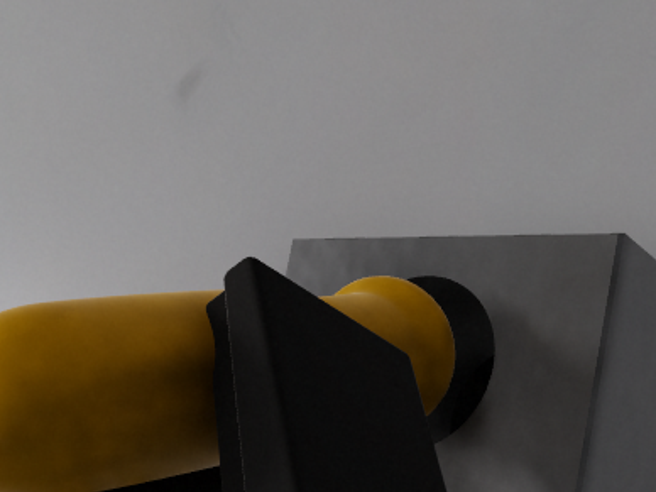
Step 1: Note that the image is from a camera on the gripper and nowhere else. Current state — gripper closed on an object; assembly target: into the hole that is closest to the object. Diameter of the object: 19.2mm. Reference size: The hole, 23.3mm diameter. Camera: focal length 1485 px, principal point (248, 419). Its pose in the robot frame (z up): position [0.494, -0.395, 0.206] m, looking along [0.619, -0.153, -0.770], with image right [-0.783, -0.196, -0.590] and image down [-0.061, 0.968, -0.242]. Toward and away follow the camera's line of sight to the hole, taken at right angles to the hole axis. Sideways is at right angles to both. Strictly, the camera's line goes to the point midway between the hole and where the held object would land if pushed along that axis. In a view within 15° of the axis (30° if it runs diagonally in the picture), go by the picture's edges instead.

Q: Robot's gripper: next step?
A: Tilt the object's tail end 16° toward the top of the picture and 13° further from the camera, pivoting on its leading end. Then push it straight in.

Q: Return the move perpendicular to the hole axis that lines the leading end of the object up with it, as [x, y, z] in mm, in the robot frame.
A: [-0.2, -0.2, 0.0]

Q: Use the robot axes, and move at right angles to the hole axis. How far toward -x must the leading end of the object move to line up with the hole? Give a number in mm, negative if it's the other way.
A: 0

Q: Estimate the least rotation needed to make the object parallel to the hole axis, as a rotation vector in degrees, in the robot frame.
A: [20, 5, 0]

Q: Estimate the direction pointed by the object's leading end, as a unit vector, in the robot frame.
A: [0.09, -0.34, -0.94]

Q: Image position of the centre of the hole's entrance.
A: (412, 362)

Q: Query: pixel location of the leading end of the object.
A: (389, 352)

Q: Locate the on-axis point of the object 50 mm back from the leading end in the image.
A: (148, 387)

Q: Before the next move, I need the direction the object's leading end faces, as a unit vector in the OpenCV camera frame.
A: [0.55, -0.10, 0.83]

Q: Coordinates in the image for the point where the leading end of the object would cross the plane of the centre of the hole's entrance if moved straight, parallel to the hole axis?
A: (411, 364)
